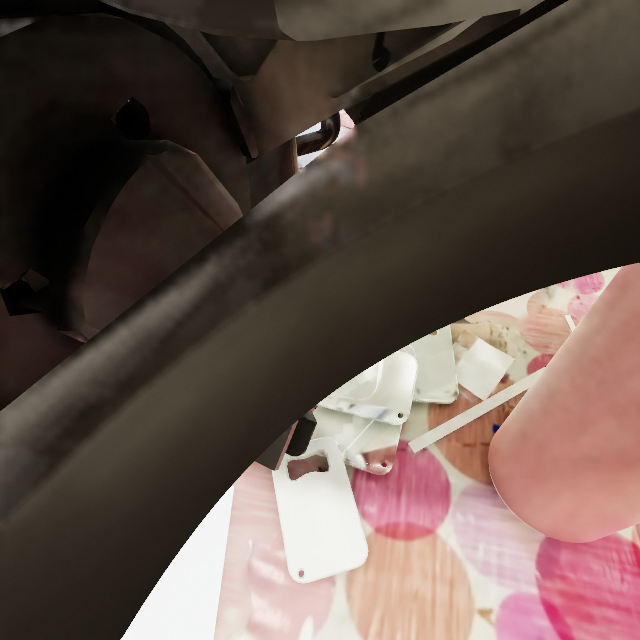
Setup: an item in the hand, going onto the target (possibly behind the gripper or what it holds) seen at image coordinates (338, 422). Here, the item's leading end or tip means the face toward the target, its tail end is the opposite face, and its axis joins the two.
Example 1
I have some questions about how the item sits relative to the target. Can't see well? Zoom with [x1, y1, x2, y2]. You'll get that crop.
[220, 240, 480, 500]
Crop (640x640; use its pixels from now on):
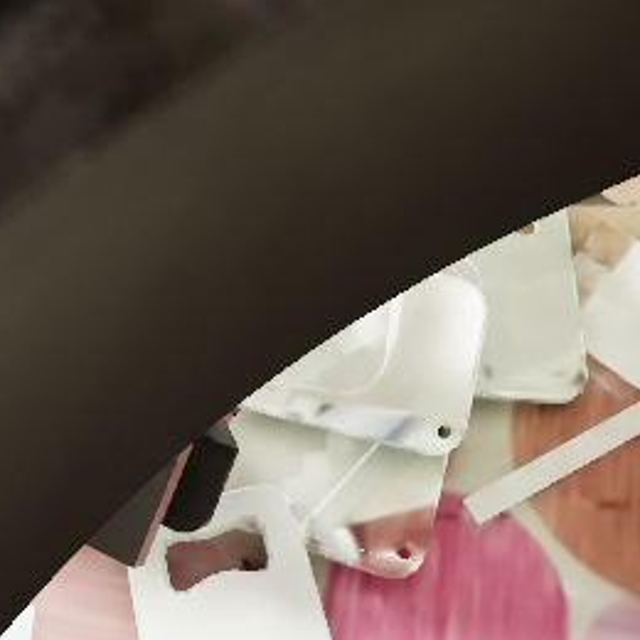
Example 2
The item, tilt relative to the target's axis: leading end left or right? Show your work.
Leading end at (329, 339)
10 mm back along its center line: (323, 336)
If it were straight, that would be at (330, 320)
The difference has a component of 6.2 px left
At about 3.61 px/mm, that's 6.2 / 3.61 = 1.7 mm
Its tail end leans asin(1.7 / 10) = 10° that way, so its leading end points right
So: Right
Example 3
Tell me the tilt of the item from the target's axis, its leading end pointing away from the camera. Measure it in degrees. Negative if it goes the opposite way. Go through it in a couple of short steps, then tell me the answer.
Leading end at (329, 339)
10 mm back along its center line: (323, 336)
If it were straight, that would be at (330, 320)
The difference has a component of 13.3 px toward the camera
At about 3.08 px/mm, that's 13.3 / 3.08 = 4.3 mm
Its tail end leans asin(4.3 / 10) = 25° that way, so its leading end points away from the camera
So: +25
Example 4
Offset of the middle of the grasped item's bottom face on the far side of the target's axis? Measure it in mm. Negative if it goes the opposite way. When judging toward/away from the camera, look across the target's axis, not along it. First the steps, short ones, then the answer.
Leading end at (329, 339), target at (290, 449)
Gap along the axis ≈ 13.5 mm
Pushed straight on, it lands at (327, 363)
Its miss has a component of 87.8 px away from the camera
Scale that way ≈ 3.15 px/mm
Offset = 87.8 / 3.15 = 27.9 mm
So: +27.9
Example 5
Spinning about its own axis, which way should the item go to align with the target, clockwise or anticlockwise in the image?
It should go clockwise.
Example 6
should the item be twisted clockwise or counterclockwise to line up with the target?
clockwise
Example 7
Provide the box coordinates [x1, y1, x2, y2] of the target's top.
[129, 348, 450, 570]
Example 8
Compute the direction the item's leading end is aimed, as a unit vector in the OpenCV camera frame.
[0.23, 0.24, 0.94]
